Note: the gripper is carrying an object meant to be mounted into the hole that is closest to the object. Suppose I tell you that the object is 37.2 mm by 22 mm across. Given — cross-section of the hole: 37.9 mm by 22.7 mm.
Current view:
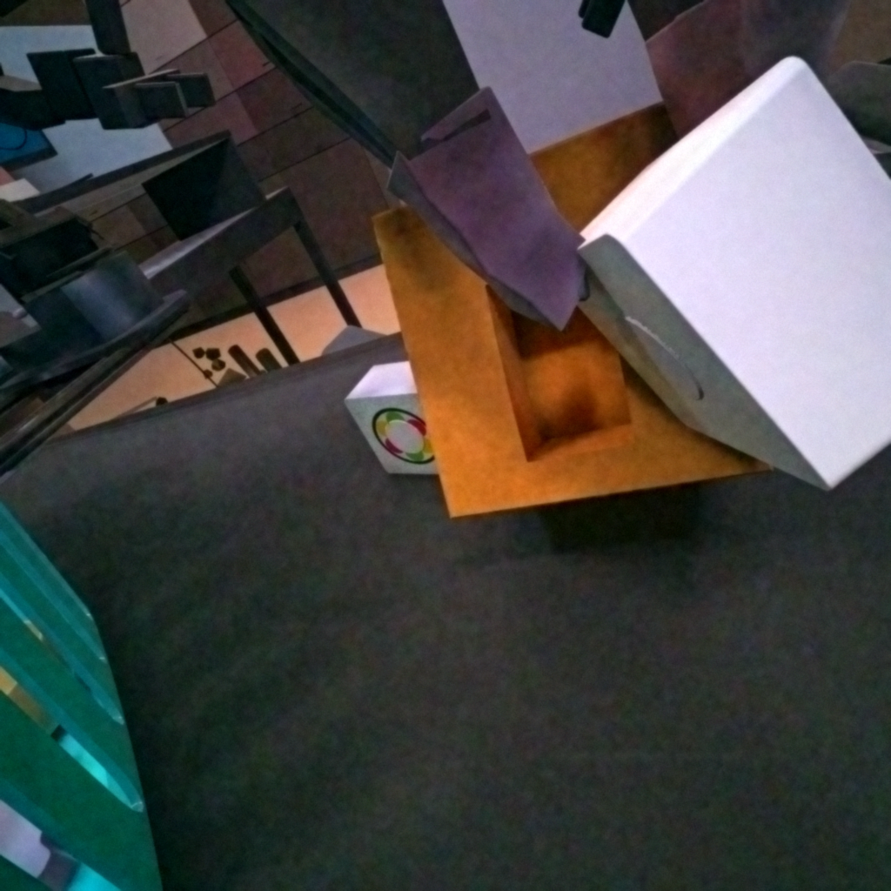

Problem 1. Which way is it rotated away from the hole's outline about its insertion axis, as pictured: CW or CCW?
CCW
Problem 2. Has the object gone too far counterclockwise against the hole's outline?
Yes
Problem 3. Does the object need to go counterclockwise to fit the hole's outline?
No
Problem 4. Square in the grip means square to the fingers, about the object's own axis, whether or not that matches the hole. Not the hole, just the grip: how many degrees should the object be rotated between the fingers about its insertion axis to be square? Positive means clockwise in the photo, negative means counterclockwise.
18°
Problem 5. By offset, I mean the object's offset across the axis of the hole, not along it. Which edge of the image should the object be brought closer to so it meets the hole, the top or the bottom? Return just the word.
bottom
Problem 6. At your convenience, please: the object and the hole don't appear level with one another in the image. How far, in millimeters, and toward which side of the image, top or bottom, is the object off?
Toward the top, 10.8 mm
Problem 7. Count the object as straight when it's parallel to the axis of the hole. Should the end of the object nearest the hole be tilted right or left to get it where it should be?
right
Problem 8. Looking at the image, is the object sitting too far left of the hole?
No
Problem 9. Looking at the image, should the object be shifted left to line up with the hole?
Yes
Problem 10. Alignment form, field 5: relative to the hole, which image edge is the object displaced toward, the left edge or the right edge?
Right edge
